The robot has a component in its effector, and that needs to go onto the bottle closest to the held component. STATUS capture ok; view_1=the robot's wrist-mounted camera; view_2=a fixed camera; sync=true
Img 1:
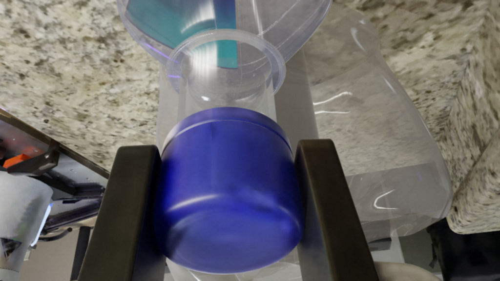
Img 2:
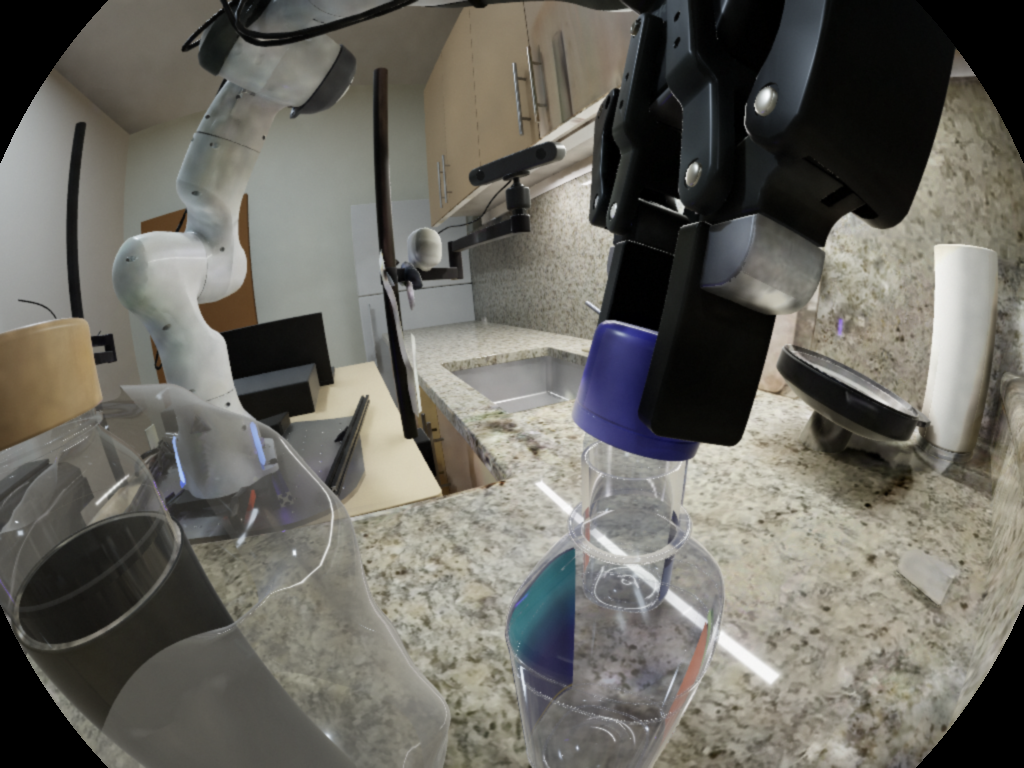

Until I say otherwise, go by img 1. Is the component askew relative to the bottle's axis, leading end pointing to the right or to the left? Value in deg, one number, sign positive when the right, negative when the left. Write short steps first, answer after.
Leading end at (227, 157)
20 mm back along its center line: (229, 229)
If it were straight, that would be at (228, 240)
The difference has a component of 0.6 px to the right
At about 4.9 px/mm, that's 0.6 / 4.9 = 0.1 mm
Its back end leans asin(0.1 / 20) = 0° that way
Answer: 0

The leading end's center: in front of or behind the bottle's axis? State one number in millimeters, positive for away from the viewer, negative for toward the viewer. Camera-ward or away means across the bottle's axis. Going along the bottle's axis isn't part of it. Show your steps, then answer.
Img 1: leading end at (227, 157), bottle at (227, 135)
Img 2: leading end at (634, 432), bottle at (633, 455)
Let g be the gap along the axis, d the offset away from img 1's camera, and s the offset to the right in img 1
s ≈ -0.1 mm
In img 1 it looks 5.2 mm out along the axis: 0.86 g + 0.51 d = 5.2
In img 2 it looks -0.1 mm across the axis (right is positive): -0.93 d + 0.36 s = -0.1
Solving: g = 6.0 mm, d = 0.1 mm
Answer: 0.1

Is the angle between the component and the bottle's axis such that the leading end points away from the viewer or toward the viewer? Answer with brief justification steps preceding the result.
If it were straight, the component would be seen about 63° from end-on
It's seen about 45° from end-on
Its back end leans 63 - 45 = 18° toward the viewer, so its leading end points away from the viewer
Answer: Away

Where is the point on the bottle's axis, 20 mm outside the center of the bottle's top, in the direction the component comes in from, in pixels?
(228, 212)

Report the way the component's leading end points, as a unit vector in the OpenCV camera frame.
[-0.07, -0.68, 0.73]

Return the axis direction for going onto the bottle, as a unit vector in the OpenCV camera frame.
[-0.05, -0.87, 0.50]

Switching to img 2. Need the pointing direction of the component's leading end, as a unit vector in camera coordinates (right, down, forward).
[-0.22, 0.95, 0.24]

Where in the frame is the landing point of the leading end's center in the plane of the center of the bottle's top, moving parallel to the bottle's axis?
(633, 455)

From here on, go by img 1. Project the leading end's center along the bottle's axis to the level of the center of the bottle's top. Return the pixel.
(227, 135)
